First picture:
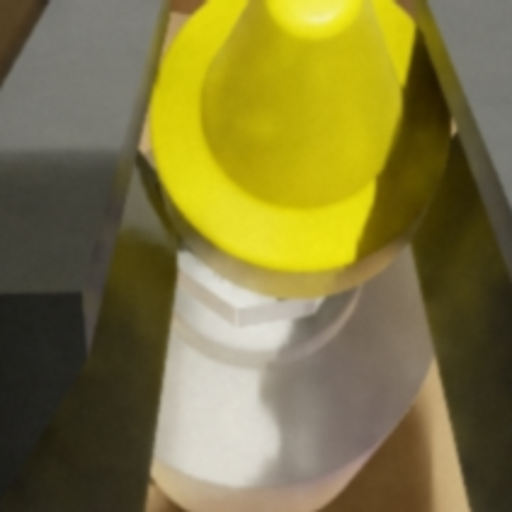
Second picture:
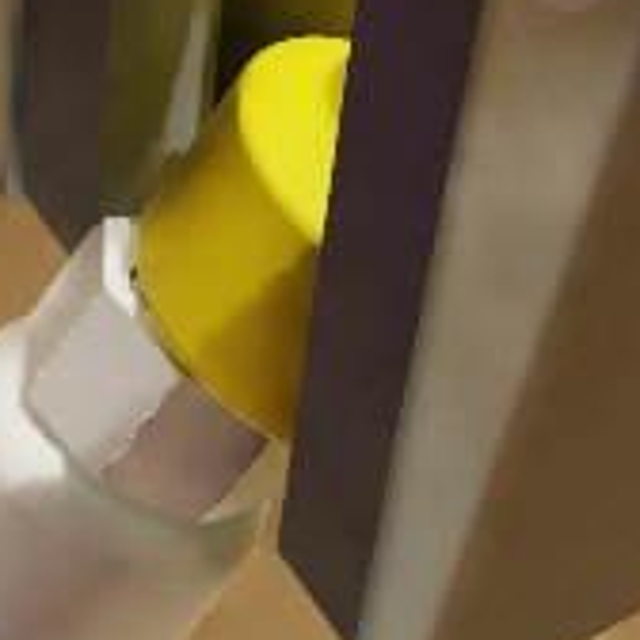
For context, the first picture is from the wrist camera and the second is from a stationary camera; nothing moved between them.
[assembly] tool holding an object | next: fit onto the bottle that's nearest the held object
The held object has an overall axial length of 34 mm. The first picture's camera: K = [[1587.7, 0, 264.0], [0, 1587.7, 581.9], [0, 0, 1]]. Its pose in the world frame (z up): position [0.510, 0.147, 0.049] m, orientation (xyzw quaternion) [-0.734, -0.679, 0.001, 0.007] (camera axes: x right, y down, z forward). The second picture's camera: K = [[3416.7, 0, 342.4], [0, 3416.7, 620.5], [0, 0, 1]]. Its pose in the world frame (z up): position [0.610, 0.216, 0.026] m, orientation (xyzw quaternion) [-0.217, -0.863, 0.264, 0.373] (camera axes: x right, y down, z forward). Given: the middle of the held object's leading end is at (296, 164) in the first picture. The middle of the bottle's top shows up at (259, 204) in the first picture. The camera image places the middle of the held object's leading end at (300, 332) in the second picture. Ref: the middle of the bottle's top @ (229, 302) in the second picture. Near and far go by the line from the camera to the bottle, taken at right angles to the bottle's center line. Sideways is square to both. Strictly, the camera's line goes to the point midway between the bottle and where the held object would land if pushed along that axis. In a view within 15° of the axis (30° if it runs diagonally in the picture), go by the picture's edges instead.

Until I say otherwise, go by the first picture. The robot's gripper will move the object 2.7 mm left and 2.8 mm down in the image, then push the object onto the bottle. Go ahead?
Yes. It's already straight, so go ahead.
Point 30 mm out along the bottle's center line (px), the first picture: (262, 65)
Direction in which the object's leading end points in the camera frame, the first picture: [-0.01, 0.01, 1.00]
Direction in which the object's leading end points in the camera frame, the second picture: [-0.53, 0.62, 0.58]
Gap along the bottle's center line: 0.5 mm
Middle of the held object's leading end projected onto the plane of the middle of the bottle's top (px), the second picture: (295, 339)
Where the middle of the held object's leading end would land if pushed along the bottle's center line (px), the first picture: (296, 166)
